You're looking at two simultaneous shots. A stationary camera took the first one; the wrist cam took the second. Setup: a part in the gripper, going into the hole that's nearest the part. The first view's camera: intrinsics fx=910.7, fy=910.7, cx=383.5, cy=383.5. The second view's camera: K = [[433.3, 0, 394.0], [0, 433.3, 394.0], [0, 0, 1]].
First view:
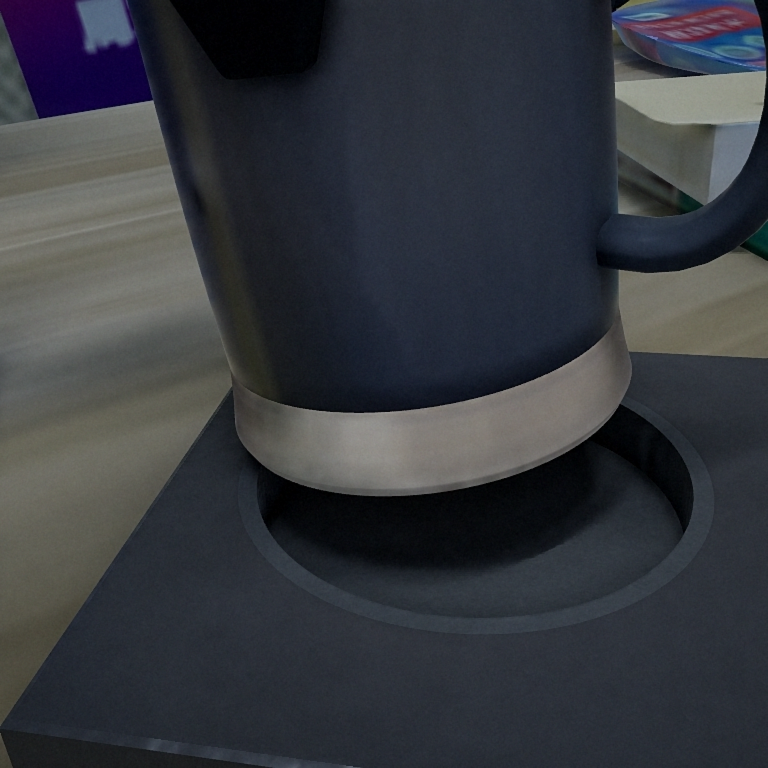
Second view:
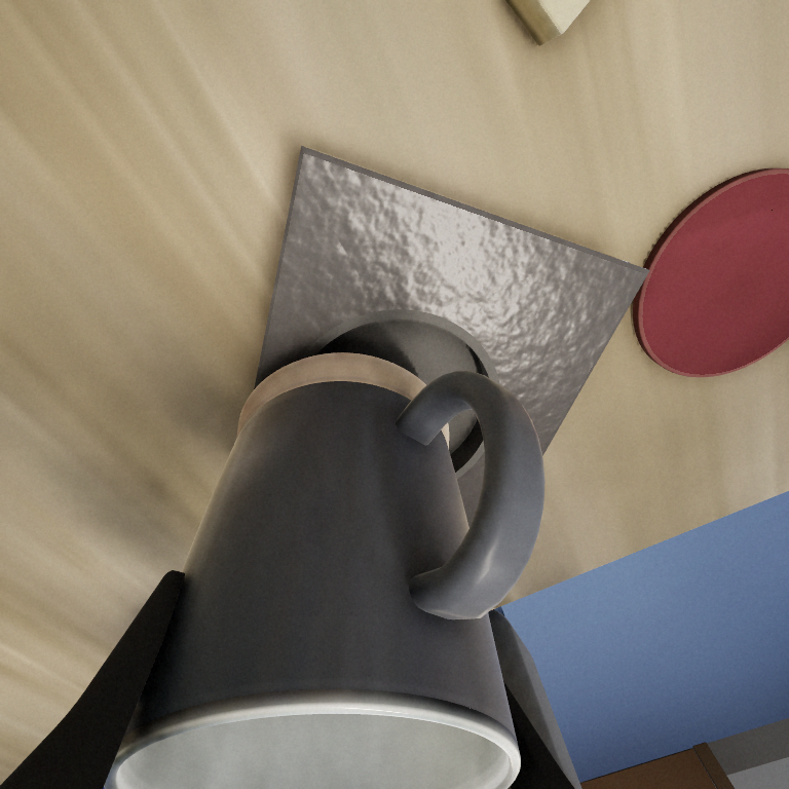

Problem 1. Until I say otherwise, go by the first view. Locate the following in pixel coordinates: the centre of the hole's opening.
(470, 469)

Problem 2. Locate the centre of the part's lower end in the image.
(430, 393)

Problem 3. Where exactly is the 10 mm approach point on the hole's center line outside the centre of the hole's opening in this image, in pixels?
(470, 426)

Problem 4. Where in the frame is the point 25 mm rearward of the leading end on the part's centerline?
(412, 284)

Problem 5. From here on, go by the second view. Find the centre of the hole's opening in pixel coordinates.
(393, 418)

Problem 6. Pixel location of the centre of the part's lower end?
(345, 439)

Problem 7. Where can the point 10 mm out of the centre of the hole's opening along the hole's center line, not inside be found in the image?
(396, 431)

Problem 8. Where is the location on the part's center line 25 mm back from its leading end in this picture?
(342, 487)

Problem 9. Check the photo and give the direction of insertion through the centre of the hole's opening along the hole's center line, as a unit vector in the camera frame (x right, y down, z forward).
[-0.10, -0.48, 0.87]

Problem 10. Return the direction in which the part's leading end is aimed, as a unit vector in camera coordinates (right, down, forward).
[-0.04, -0.59, 0.81]

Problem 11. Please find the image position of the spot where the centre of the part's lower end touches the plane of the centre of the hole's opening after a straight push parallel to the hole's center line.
(345, 430)

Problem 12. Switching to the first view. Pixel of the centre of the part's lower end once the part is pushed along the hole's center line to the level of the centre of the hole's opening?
(431, 419)

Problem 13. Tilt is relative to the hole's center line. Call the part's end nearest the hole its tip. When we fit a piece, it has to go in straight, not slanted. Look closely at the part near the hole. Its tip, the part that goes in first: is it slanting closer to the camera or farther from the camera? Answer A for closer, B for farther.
A

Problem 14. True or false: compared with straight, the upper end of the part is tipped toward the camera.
False

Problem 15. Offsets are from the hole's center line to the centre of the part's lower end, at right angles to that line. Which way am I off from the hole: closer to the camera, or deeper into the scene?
Deeper into the scene.

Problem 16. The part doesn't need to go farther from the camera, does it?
No, it doesn't.

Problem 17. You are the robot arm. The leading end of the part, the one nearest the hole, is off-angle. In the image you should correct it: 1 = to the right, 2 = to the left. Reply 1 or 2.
2

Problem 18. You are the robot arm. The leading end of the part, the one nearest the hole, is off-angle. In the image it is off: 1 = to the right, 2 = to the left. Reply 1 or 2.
1
